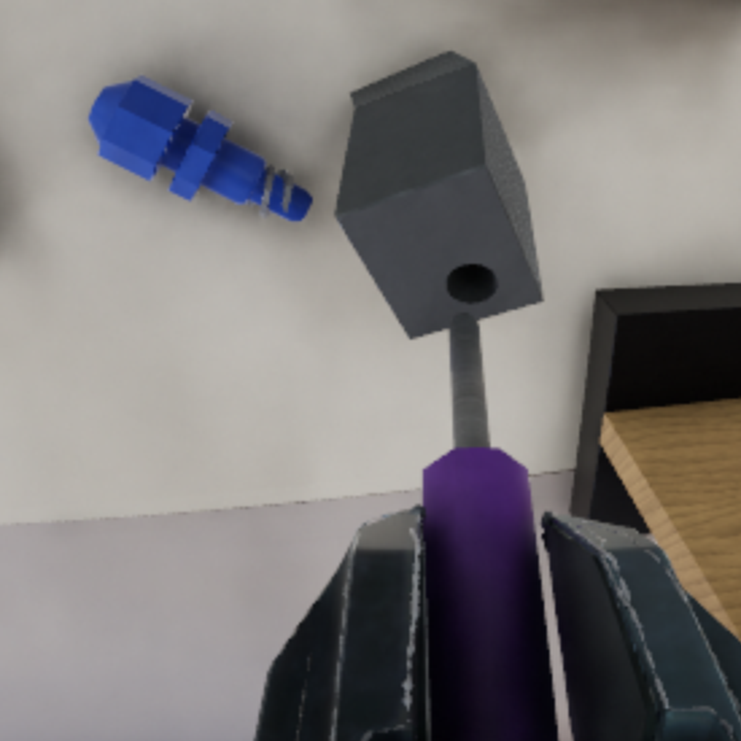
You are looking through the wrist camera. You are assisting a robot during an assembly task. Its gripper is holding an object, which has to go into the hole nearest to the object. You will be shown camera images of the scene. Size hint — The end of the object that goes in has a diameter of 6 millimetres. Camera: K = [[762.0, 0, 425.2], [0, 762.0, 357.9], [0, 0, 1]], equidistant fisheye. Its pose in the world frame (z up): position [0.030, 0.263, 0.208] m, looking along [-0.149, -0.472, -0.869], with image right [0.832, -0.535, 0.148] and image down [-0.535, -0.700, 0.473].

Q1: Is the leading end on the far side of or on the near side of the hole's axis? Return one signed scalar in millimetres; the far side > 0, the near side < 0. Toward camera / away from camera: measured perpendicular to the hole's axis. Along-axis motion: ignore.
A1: 0.0

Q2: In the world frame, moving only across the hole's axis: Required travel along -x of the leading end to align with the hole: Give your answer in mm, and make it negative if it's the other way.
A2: -1.7

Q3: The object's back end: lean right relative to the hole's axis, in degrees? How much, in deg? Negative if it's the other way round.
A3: 1.4

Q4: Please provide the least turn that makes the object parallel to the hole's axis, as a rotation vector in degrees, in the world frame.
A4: [5, -4, 1]

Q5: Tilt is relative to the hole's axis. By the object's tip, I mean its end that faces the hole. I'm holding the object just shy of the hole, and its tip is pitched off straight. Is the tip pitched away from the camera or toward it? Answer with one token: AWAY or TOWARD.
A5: AWAY

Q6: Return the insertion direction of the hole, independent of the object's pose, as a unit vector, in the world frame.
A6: [0.29, 0.17, -0.94]

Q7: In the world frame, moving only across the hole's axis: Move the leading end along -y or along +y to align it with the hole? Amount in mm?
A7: 0.9 mm -y

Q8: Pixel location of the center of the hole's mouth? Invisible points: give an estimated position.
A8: [471, 284]

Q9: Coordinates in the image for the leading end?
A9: [463, 318]

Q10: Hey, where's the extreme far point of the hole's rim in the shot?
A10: [472, 303]

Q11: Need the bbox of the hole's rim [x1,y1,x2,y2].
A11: [445, 263, 497, 303]

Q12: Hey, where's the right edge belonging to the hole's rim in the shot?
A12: [497, 283]

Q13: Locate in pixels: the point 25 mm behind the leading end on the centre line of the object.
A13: [469, 406]

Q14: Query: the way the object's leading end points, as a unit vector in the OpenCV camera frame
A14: [0.00, -0.64, 0.77]

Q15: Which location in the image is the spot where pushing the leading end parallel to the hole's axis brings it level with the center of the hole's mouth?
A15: [462, 284]
